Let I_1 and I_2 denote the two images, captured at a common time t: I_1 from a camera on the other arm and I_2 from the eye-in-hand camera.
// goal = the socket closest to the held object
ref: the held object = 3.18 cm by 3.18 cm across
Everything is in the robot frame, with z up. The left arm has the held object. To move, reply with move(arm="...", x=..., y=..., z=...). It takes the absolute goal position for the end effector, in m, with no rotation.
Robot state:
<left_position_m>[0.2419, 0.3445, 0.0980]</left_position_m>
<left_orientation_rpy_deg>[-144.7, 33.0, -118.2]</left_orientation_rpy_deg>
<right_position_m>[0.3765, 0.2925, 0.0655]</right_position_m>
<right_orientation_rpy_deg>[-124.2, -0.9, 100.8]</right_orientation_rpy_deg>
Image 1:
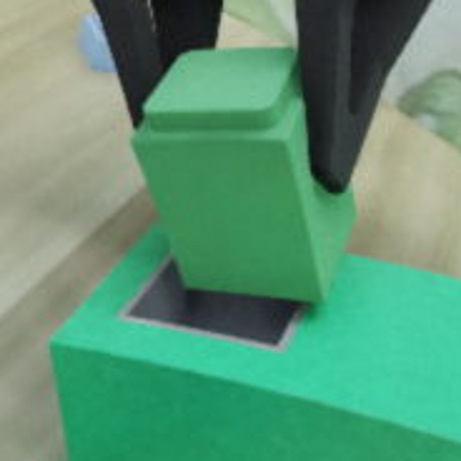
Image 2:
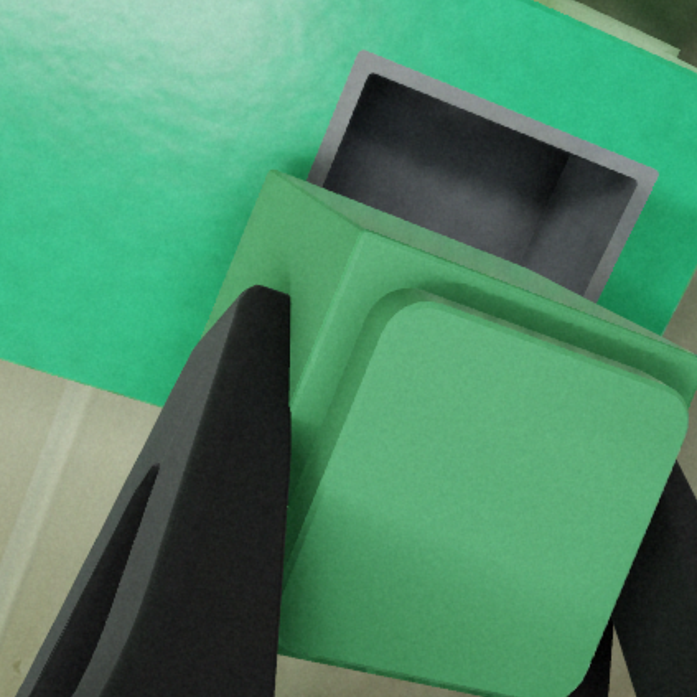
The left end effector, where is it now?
[0.2419, 0.3445, 0.0980]
